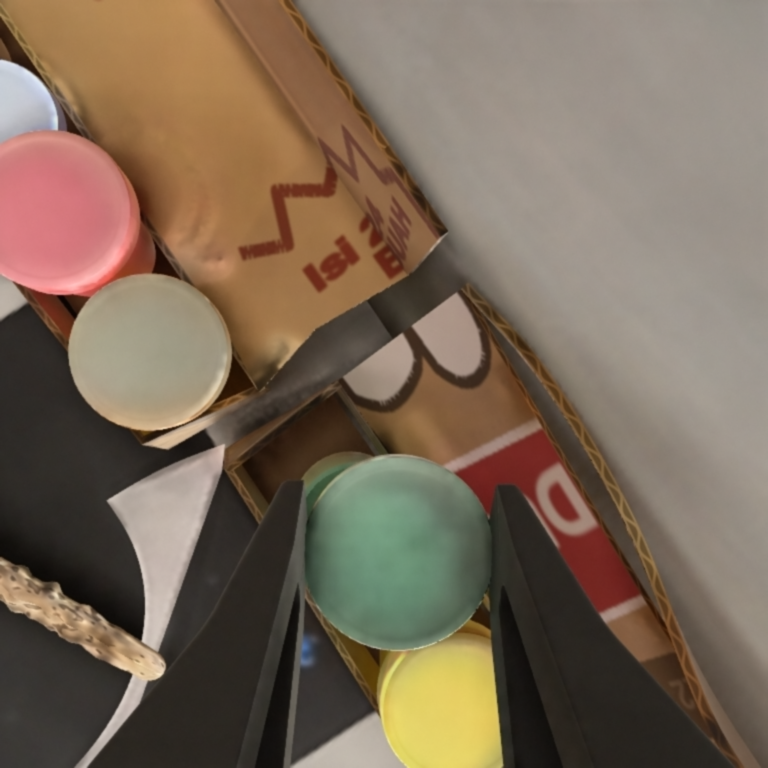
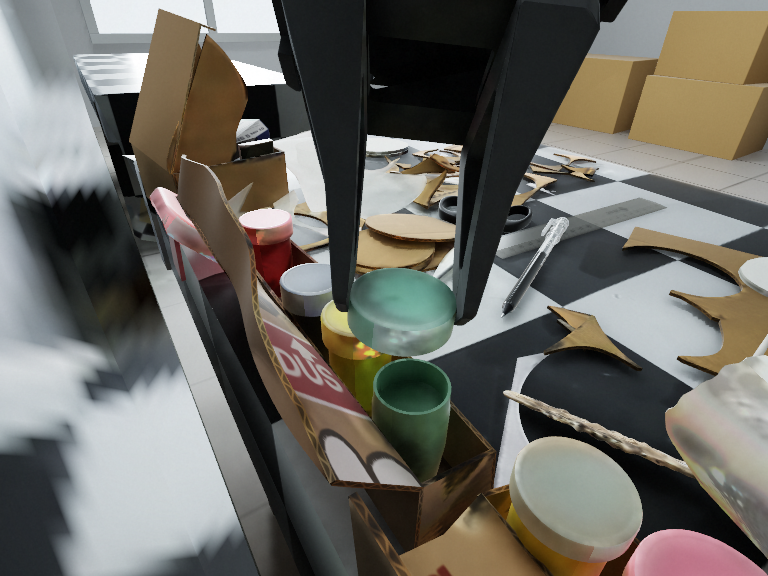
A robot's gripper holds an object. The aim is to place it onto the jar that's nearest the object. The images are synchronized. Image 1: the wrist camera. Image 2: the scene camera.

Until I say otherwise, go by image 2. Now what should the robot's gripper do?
Swing the object's rear end 4° to the left, pivoting on its leading end. Move the object 5 mm to the right. Then guide it straight on.
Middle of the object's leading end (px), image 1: [396, 545]
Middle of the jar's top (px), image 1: [357, 525]
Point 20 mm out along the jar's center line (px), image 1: [364, 543]
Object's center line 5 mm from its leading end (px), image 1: [397, 549]
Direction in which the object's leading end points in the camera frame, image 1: [-0.03, 0.05, 1.00]
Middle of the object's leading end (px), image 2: [399, 320]
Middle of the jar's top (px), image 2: [412, 384]
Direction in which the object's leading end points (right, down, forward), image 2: [-0.09, 0.82, 0.56]
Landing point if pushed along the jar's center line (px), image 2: [397, 385]
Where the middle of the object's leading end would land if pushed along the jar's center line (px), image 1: [381, 521]
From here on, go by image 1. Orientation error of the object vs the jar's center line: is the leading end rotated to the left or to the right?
Right
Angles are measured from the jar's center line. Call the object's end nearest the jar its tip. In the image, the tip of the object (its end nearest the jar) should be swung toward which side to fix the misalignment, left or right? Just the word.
left
